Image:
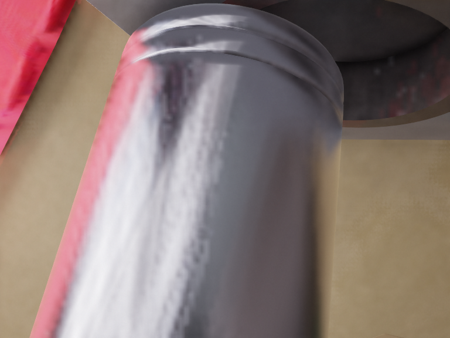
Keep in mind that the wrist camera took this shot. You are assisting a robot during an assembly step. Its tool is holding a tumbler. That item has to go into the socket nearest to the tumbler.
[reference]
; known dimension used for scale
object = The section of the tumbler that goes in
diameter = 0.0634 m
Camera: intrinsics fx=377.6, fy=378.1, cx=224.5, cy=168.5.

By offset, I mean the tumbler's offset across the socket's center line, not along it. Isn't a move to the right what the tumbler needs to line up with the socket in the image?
Yes

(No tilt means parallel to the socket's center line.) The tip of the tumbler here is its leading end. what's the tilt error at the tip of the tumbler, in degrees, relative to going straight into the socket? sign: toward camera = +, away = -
-8°

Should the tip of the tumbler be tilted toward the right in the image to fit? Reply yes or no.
yes

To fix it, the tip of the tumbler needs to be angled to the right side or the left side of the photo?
It needs to be angled to the right side.
